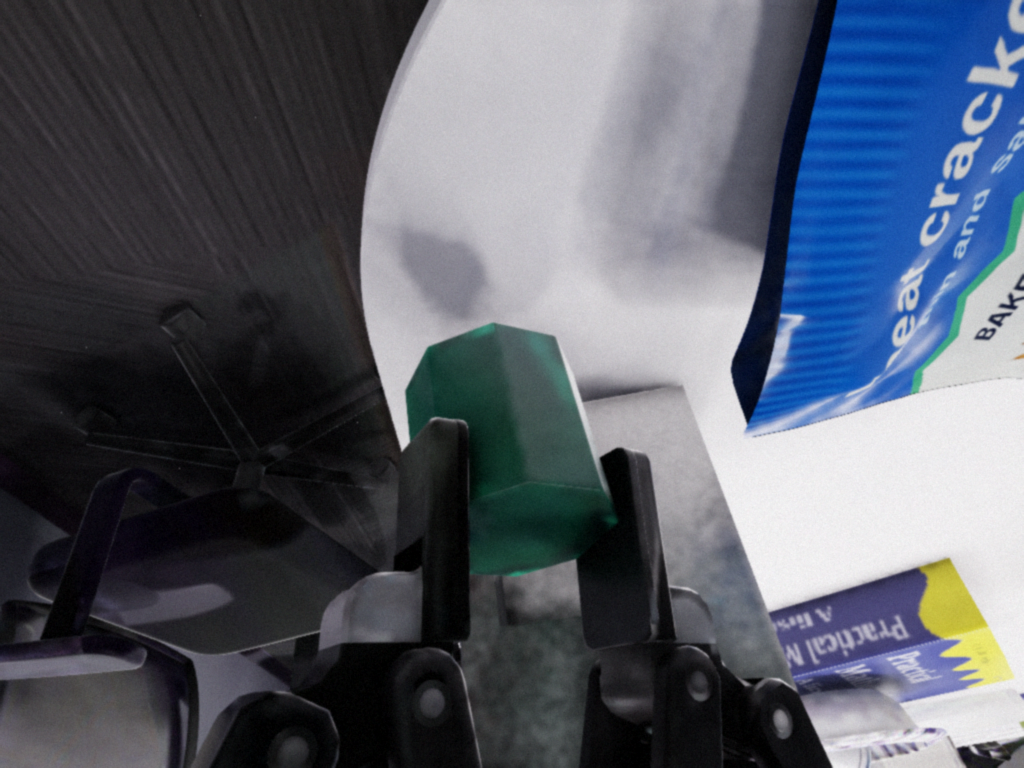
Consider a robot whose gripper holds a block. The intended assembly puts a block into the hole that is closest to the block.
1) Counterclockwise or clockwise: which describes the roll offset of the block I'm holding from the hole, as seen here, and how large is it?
Counterclockwise, 3.1°.
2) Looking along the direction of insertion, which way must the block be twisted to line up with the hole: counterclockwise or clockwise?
clockwise
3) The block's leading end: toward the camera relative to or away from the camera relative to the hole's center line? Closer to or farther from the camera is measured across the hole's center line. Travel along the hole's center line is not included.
toward
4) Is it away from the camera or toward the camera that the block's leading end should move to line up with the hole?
away
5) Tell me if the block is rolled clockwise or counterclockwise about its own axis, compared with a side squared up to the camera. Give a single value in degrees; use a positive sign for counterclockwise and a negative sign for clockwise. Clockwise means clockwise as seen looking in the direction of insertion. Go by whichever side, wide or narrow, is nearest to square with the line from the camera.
-20.6
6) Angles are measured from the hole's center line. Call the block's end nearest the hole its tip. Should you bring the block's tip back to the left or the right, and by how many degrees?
The left, 11.7°
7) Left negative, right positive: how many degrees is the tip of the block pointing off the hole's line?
11.7°
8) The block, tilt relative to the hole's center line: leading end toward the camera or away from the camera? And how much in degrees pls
away, 0.3°
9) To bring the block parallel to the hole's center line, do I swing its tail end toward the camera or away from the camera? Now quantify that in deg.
away, 0.3°
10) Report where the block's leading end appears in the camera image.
[531, 488]
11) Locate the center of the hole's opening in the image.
[560, 539]
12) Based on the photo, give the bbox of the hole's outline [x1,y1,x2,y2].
[483, 461, 651, 629]
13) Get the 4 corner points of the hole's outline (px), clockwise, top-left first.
[483, 484], [613, 461], [651, 604], [499, 629]
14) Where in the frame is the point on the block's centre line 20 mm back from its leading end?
[503, 449]
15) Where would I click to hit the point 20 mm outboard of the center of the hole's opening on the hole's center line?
[555, 508]
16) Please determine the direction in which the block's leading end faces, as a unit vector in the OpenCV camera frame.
[0.33, 0.55, 0.77]
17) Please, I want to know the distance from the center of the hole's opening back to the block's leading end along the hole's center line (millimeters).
35 mm
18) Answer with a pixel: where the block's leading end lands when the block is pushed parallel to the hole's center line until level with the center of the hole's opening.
[544, 547]
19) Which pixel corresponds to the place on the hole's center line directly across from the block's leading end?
[550, 479]
